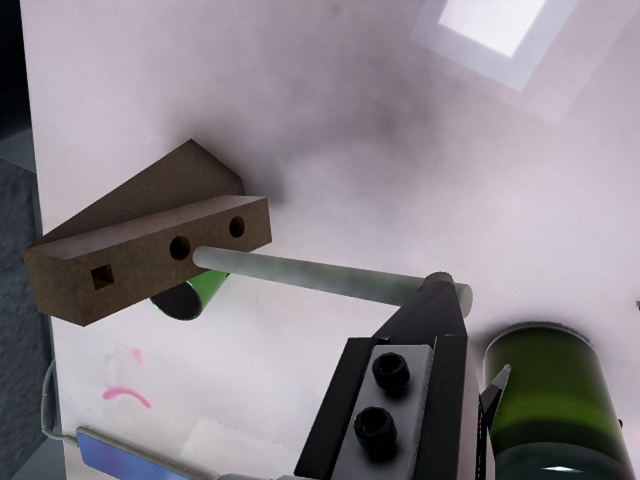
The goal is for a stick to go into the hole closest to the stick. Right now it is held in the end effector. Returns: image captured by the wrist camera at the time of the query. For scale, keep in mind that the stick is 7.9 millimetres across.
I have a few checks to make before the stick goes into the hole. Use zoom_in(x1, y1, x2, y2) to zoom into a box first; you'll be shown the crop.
zoom_in(140, 180, 260, 300)
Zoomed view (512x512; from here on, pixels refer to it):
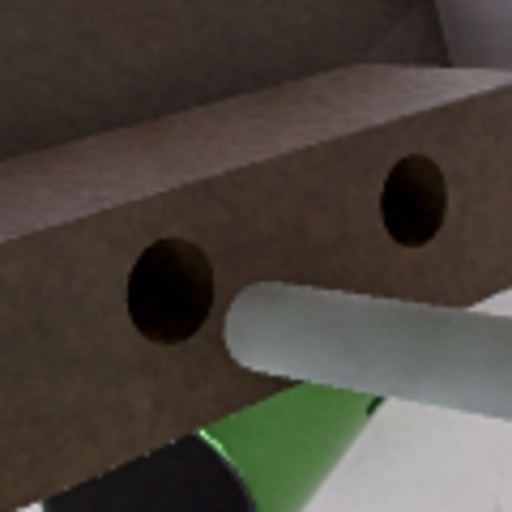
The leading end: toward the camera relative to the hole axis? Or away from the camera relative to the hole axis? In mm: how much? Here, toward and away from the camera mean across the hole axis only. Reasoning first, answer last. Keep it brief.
Leading end at x=259, y=325, hole at x=171, y=291
Gap along the axis ≈ 7.4 mm
Pushed straight in, it lands at x=203, y=317
Its miss has a component of 35.3 px away from the camera
Scale that way ≈ 8.72 px/mm
Offset = 35.3 / 8.72 = 4.0 mm
So: away, 4.0 mm
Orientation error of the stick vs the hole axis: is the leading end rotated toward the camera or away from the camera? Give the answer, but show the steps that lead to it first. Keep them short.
If it were straight, the stick would be seen about 43° from end-on
It's seen about 35° from end-on
Its back end leans 43 - 35 = 8° toward the camera, so its leading end points away from the camera
So: away
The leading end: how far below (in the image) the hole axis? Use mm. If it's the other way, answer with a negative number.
1.9
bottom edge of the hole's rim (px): x=162, y=345
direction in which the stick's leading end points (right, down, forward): [-0.76, -0.07, 0.65]
